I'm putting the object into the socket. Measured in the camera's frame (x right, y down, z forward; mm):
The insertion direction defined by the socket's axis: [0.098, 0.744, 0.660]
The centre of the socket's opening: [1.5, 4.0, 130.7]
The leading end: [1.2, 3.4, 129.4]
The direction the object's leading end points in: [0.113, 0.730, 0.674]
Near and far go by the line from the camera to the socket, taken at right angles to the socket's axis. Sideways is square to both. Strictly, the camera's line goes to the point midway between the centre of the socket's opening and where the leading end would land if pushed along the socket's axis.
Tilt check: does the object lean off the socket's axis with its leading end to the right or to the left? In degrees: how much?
right, 0.9 degrees

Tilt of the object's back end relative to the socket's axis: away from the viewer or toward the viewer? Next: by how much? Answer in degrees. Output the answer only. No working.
toward, 1.1 degrees

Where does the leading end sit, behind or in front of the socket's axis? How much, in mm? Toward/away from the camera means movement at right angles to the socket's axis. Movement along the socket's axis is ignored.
in front, 0.6 mm

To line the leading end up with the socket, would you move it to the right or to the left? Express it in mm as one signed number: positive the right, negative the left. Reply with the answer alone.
+0.2
